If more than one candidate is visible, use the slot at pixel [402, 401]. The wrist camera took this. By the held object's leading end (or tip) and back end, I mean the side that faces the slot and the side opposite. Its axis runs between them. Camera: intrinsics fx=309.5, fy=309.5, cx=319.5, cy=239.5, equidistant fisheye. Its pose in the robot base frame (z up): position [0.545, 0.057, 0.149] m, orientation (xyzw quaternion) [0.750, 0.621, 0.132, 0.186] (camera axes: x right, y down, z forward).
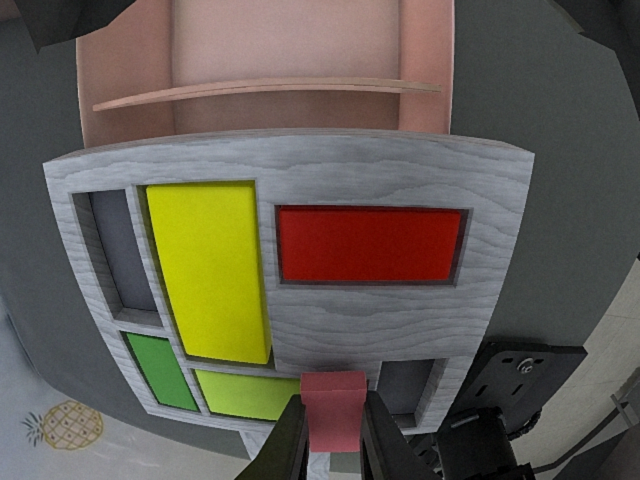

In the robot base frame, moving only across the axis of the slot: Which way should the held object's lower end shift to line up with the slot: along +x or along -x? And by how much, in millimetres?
6.0 mm +x
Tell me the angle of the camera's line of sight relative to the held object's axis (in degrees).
57
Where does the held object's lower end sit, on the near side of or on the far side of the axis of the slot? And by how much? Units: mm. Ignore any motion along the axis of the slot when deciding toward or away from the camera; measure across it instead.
5.2 mm to the near side
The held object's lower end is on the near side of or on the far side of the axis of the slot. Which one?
Near side
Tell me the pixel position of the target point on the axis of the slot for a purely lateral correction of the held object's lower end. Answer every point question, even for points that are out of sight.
(404, 408)
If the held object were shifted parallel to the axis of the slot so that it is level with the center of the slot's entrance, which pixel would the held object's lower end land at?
(334, 401)
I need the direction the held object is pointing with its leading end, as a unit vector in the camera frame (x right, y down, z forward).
[0.02, -0.44, 0.90]
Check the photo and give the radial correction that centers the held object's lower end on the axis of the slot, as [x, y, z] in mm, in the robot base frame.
[6.0, 24.1, 0.0]
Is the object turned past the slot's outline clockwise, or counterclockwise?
counterclockwise
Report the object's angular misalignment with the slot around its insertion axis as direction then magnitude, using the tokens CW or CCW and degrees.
CCW 3
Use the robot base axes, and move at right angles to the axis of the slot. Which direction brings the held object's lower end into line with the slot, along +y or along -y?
+y
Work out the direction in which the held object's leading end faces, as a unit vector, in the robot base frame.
[0.00, -0.02, -1.00]
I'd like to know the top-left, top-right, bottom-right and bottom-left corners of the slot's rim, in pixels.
(381, 362), (448, 358), (417, 429), (365, 432)
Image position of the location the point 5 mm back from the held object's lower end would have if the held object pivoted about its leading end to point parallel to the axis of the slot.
(334, 420)
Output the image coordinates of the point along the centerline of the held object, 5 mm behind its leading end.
(334, 420)
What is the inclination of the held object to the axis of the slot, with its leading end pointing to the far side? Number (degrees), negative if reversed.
0
